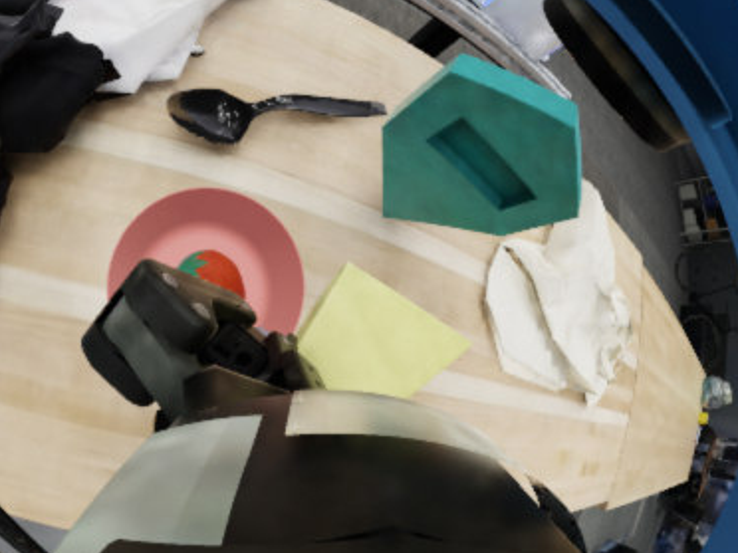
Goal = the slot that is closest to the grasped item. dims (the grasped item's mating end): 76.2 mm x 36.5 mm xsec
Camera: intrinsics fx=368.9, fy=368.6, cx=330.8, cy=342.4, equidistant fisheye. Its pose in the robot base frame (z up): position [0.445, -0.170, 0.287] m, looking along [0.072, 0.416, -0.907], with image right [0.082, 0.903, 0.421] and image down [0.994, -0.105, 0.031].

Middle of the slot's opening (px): (483, 168)
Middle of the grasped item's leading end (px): (399, 311)
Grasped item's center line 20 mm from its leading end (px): (383, 344)
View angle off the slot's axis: 45°
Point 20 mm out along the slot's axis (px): (475, 187)
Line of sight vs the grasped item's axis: 68°
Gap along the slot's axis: 121.7 mm
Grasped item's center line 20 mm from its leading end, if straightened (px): (383, 345)
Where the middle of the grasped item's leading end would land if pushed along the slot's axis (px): (467, 156)
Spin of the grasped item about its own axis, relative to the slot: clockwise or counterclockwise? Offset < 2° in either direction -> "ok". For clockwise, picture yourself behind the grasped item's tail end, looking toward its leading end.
Counterclockwise
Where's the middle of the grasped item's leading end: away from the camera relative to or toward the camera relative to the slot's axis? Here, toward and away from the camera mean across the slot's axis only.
Toward
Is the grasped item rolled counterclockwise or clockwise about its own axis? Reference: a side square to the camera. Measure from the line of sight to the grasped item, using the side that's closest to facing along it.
Clockwise
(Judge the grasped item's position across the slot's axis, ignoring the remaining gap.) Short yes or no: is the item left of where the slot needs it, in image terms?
Yes
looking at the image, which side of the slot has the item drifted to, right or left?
left
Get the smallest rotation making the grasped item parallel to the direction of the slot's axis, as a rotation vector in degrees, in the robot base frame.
[1, 2, 1]
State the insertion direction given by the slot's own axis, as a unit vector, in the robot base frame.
[-0.82, 0.57, 0.00]
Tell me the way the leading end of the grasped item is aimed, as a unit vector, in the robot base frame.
[-0.81, 0.59, -0.04]
